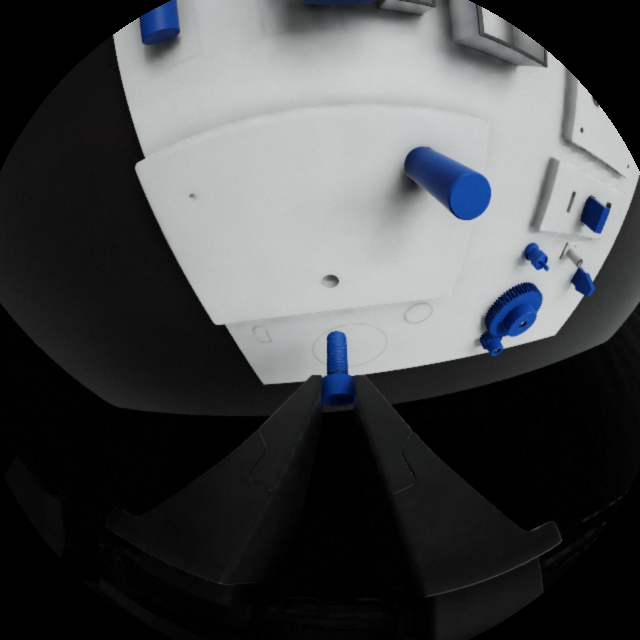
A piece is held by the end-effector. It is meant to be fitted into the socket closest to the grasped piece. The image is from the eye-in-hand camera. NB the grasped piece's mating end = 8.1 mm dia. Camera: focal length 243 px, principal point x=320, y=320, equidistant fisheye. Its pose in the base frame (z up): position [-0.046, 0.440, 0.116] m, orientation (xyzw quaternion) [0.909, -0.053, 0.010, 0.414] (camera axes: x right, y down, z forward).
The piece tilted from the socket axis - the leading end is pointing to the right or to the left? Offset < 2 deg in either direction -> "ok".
Right

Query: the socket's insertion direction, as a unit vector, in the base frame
[0.00, 0.00, -1.00]

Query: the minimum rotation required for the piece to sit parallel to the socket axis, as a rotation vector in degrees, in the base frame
[0, 5, 0]

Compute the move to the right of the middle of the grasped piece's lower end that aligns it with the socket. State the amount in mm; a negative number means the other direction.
0.5

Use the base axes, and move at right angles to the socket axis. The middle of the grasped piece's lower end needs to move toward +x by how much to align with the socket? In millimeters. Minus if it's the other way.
0.5
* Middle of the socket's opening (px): x=330, y=281
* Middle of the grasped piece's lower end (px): x=336, y=337
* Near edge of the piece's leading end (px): x=335, y=331
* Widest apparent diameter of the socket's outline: 17 px
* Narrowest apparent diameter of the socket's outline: 13 px
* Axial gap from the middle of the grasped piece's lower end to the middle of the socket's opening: 35.6 mm
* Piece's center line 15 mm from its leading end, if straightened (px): x=340, y=368
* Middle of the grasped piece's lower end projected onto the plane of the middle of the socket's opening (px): x=329, y=282
